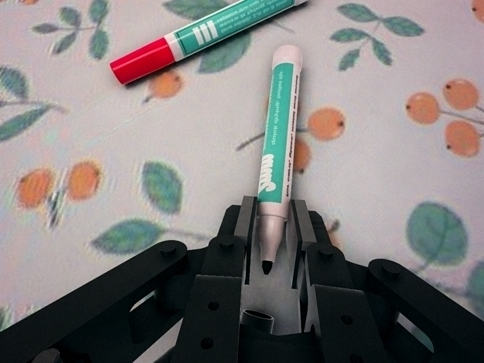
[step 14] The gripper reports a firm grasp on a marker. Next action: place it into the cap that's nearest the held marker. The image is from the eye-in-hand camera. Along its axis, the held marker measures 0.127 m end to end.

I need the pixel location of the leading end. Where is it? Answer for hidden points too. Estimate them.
(266, 274)
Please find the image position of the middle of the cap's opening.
(258, 314)
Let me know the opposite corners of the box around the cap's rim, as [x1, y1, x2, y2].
[244, 310, 271, 318]
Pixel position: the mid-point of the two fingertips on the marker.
(272, 222)
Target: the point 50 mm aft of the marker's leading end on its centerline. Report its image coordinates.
(276, 172)
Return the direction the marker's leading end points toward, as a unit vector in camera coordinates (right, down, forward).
[-0.13, 0.93, -0.33]
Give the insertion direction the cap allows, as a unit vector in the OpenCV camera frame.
[-0.23, 0.94, -0.27]
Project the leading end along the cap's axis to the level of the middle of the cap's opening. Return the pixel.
(257, 317)
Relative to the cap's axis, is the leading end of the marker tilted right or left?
right
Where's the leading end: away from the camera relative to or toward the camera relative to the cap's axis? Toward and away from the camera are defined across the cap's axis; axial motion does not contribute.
toward
